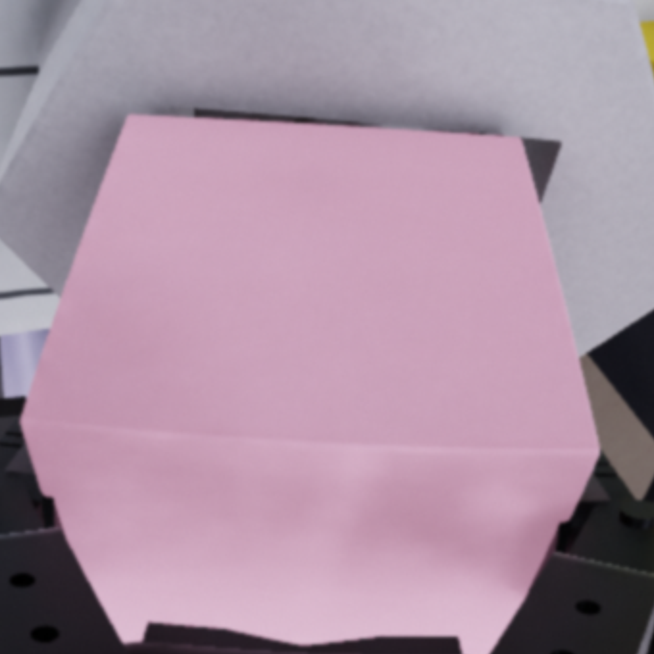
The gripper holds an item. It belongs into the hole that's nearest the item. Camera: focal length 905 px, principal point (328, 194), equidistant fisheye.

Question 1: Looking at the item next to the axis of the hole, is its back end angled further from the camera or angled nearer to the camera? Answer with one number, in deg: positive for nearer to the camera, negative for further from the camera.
9

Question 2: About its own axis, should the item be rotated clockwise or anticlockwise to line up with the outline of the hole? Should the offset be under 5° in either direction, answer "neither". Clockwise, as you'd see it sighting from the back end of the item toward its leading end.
neither

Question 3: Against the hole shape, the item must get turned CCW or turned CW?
CW

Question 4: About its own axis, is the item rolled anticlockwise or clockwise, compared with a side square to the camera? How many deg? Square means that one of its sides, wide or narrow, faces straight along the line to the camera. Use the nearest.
clockwise, 1°

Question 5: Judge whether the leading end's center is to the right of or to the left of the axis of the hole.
left

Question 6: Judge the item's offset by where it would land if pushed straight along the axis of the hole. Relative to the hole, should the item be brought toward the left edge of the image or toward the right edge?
It should be brought toward the right edge.

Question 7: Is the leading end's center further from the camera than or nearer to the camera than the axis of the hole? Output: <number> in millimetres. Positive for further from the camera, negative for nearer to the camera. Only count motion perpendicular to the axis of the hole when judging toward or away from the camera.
-5.2

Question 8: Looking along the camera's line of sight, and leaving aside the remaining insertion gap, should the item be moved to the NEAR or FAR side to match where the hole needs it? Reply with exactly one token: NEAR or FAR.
FAR

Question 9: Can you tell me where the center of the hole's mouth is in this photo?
(348, 253)

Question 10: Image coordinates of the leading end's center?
(315, 273)

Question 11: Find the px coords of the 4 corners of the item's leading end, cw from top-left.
(127, 112), (522, 135), (462, 397), (153, 380)

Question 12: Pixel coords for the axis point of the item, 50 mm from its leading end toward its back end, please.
(305, 482)

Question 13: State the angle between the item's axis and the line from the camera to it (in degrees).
42°

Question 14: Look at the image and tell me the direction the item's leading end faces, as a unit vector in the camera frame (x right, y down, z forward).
[0.02, -0.60, 0.80]

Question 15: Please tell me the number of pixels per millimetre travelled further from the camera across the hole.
3.1

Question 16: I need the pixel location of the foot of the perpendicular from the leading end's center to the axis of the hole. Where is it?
(347, 291)

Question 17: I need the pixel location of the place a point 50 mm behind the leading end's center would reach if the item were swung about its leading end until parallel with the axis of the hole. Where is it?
(301, 506)

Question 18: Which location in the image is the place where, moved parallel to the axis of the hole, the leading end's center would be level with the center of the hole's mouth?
(317, 236)

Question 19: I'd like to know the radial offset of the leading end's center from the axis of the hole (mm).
8.3 mm
